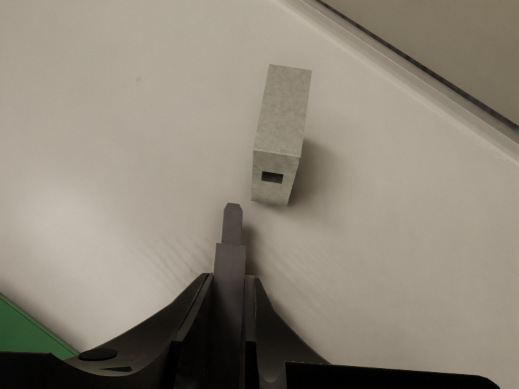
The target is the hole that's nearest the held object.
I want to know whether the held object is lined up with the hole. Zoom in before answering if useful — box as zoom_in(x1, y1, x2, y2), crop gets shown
zoom_in(150, 170, 290, 310)
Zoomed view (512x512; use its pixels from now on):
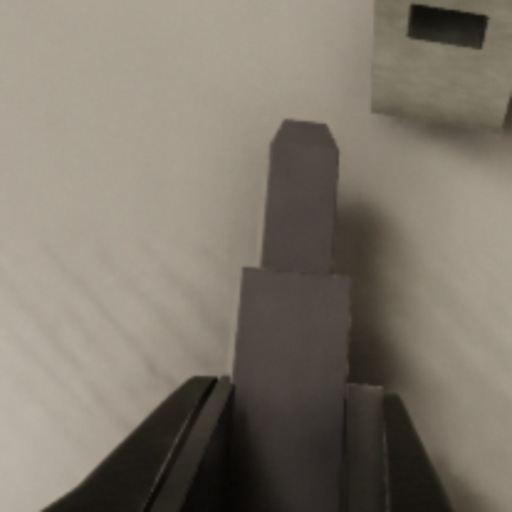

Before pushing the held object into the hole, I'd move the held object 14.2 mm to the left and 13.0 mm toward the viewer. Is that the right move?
Not yet. That move goes the wrong way. Swing the held object's rear end 7 degrees to the left and 5 degrees away from the viewer, pivoting on its leading end. Roll it 8 degrees anticlockwise, as seen from its rear end. Shift the held object 14.2 mm to the right and 13.0 mm toward the viewer. Then guide it straight in.

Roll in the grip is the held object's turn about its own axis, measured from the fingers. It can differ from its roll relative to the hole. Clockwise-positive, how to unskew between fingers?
-8°

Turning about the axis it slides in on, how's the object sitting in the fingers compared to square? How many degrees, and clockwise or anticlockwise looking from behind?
8 degrees clockwise

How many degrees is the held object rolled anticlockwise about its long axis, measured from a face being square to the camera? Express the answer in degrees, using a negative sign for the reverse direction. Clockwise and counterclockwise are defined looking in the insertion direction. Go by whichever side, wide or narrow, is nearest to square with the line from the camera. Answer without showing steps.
-5

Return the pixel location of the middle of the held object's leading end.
(303, 129)

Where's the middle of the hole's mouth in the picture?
(446, 27)

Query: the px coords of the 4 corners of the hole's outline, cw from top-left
(409, 3), (489, 15), (482, 49), (406, 37)

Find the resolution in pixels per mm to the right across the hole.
8.8

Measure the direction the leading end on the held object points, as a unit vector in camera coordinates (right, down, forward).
[0.03, -0.88, 0.48]

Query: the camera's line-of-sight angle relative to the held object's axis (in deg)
63

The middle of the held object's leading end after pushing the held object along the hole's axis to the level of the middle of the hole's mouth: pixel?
(319, 51)

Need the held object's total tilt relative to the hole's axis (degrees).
9
